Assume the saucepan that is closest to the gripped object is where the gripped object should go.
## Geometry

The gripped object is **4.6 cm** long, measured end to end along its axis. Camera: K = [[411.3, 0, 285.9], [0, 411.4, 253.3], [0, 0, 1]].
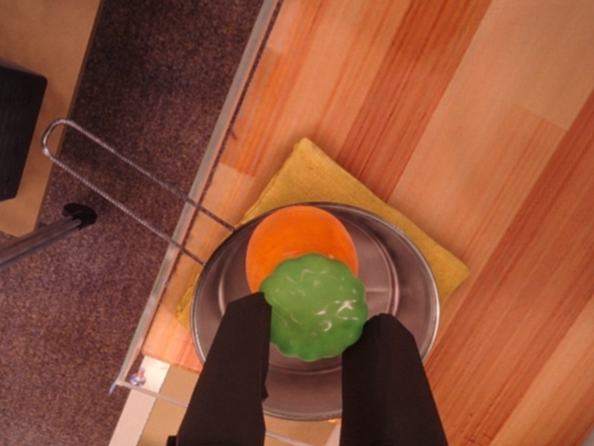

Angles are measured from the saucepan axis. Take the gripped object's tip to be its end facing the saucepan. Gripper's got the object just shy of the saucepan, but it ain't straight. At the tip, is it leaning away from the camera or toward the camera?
Toward
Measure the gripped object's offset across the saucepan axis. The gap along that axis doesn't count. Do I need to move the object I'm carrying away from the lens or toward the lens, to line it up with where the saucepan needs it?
I need to move it away from the lens.
